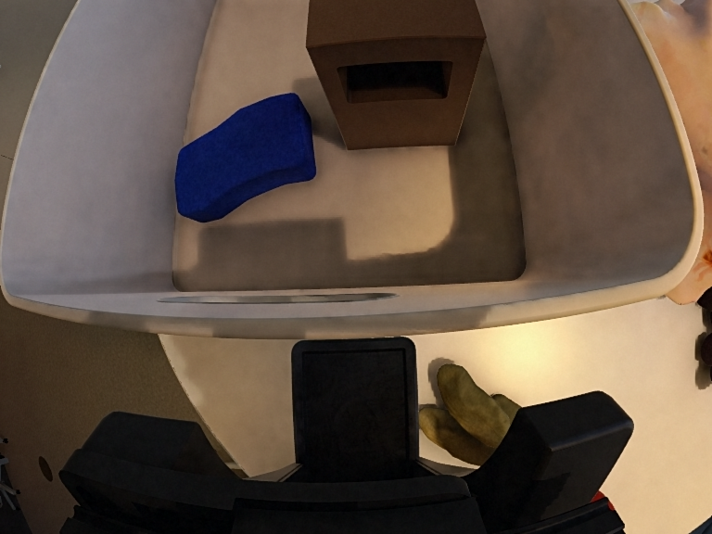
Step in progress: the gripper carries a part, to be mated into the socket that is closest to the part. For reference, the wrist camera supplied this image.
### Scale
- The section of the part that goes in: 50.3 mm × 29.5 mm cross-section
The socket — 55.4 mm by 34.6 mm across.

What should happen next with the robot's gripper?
Tilt the part's back end 9.1 degrees further from the camera, pivoting on its leading end. Turn it 8.8 degrees anticlockwise, as seen from its back end. Move the part 24.2 mm to the right and 1.8 mm nearer to the camera. Then slide it straight in.
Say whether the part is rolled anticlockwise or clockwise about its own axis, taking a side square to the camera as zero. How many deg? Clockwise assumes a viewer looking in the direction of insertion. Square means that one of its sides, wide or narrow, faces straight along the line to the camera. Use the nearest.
0.3 degrees clockwise
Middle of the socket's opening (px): (396, 82)
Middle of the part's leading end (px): (353, 339)
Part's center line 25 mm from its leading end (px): (355, 396)
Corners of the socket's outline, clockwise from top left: (336, 67), (453, 60), (446, 98), (347, 104)
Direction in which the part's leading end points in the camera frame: [-0.04, -0.97, 0.26]
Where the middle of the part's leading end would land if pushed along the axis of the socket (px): (348, 86)
